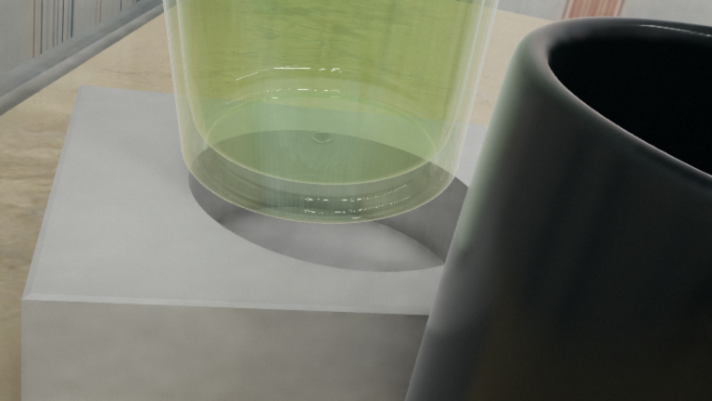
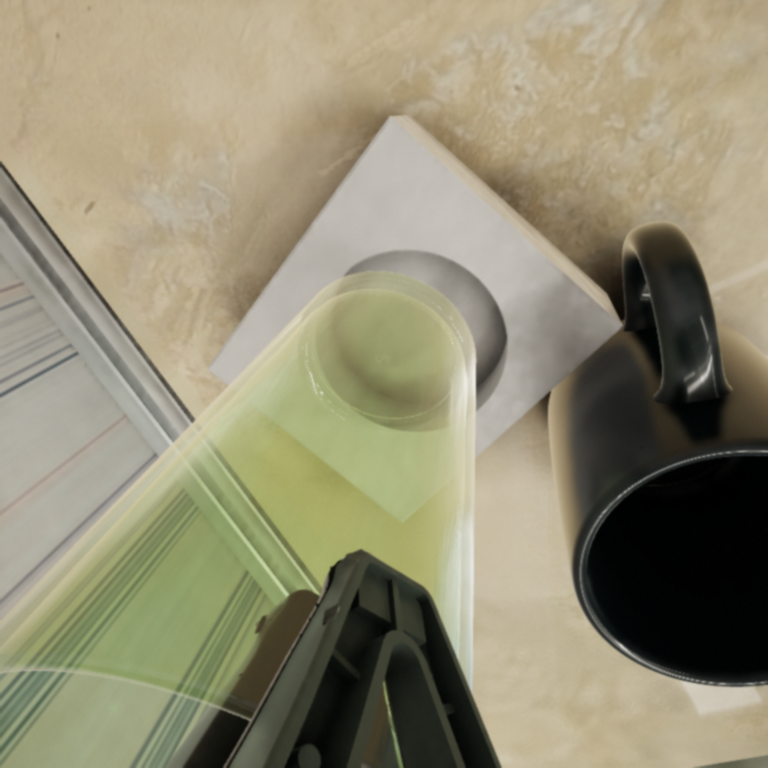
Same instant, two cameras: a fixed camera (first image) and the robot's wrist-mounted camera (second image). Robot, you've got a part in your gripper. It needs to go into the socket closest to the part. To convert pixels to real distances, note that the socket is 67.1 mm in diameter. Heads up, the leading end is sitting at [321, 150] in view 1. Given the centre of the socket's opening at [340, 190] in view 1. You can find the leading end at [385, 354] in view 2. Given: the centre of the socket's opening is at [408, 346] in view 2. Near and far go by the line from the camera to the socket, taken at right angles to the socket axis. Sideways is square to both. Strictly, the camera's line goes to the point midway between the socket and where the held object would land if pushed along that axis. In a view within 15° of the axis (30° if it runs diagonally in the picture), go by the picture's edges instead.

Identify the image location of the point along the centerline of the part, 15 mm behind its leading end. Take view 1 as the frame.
[324, 88]
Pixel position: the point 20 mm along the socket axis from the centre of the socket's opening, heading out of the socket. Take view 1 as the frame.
[356, 107]
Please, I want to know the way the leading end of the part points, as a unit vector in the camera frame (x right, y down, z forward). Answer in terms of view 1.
[-0.07, 0.84, 0.53]
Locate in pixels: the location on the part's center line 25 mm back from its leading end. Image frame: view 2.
[368, 395]
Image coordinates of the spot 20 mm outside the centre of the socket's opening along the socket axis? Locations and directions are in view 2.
[398, 368]
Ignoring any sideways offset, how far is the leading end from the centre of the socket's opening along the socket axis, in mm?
7 mm
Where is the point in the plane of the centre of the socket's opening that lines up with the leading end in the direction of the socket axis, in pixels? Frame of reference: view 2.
[389, 347]
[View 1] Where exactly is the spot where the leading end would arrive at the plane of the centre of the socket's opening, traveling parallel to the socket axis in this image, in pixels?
[316, 179]
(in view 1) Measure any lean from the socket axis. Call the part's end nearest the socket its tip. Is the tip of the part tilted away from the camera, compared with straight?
Yes
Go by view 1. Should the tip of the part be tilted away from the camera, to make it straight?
No
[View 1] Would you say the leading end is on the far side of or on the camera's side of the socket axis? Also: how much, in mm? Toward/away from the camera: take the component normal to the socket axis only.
4 mm to the far side
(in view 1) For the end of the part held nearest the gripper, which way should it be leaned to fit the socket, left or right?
right
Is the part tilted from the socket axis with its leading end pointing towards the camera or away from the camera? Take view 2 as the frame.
Towards
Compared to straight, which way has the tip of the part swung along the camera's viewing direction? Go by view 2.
Toward the camera
